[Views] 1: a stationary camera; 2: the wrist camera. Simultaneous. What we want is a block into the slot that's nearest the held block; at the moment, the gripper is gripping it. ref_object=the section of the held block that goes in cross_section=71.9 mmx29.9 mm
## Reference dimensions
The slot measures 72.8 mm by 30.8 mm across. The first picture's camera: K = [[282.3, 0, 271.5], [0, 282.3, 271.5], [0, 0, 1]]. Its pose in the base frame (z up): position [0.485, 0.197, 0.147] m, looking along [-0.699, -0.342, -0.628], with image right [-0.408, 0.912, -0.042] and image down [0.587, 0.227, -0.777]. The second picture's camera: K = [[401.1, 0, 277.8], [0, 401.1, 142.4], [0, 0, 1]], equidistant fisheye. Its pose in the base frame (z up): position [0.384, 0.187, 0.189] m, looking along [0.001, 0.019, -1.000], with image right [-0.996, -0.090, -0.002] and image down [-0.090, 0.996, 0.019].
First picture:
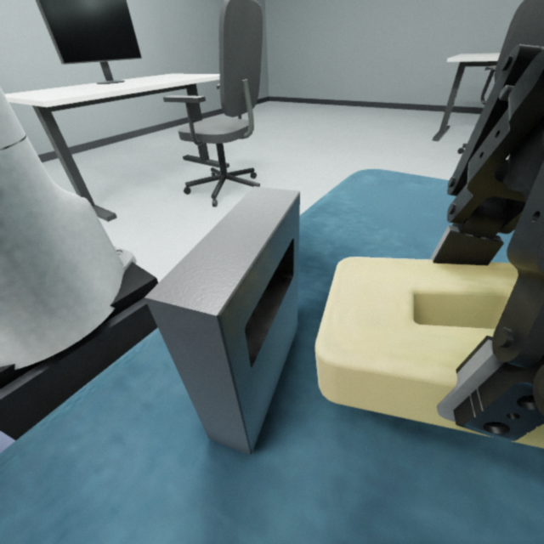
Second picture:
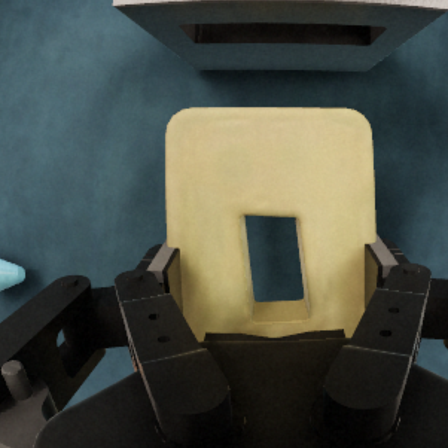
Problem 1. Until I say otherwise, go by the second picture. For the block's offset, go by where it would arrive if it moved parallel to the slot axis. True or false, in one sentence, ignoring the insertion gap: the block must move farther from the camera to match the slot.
False, it must not move farther from the camera.
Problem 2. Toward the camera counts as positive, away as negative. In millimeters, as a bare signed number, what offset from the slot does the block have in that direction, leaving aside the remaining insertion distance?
-2.6
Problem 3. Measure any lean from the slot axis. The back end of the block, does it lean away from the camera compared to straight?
No
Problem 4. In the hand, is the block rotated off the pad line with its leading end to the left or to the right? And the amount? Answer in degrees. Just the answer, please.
1° right
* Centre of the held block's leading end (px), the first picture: (328, 318)
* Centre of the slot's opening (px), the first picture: (274, 295)
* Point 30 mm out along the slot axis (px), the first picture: (330, 307)
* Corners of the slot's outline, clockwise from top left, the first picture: (293, 236), (293, 276), (251, 369), (244, 327)
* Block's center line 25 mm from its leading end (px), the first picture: (381, 325)
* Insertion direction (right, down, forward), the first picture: [-0.94, -0.18, 0.29]
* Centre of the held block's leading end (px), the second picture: (269, 114)
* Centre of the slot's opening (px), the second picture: (282, 34)
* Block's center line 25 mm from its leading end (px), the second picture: (268, 181)
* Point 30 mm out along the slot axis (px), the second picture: (282, 113)
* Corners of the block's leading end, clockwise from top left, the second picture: (177, 106), (360, 107), (345, 120), (193, 120)
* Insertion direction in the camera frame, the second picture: [0.01, -1.00, -0.02]
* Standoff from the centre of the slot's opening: 3.00 cm
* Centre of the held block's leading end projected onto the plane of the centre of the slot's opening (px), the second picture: (270, 35)
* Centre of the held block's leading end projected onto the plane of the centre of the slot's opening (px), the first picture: (272, 305)
